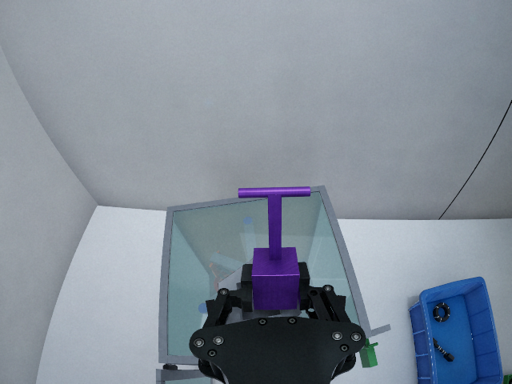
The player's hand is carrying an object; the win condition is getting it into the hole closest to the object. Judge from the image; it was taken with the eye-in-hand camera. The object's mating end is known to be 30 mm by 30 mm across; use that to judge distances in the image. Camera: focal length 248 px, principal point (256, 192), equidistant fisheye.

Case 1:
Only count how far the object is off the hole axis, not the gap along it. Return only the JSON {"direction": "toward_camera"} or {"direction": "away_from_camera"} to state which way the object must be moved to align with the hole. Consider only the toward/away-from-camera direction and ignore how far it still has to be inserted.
{"direction": "away_from_camera"}
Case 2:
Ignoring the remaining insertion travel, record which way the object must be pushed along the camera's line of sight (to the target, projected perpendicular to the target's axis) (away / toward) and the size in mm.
Away, 2.5 mm
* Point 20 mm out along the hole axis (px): (256, 291)
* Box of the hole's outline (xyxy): [236, 277, 281, 320]
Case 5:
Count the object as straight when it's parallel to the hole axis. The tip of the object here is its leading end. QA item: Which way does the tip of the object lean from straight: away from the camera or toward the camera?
The tip leans 27° toward the camera.
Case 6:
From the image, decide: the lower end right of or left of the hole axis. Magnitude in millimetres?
Right, 13.4 mm
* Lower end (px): (275, 295)
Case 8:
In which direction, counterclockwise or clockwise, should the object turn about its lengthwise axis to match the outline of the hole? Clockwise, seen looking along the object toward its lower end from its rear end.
Counterclockwise
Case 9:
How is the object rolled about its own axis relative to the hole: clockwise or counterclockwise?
Clockwise
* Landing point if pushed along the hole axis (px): (275, 298)
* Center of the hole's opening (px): (258, 298)
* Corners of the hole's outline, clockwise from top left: (236, 282), (274, 277), (281, 314), (240, 320)
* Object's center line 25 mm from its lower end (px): (275, 270)
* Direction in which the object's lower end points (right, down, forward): [0.05, 0.92, 0.39]
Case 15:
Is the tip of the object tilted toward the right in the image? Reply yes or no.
no
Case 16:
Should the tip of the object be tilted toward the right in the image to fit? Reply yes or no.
yes
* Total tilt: 27 degrees
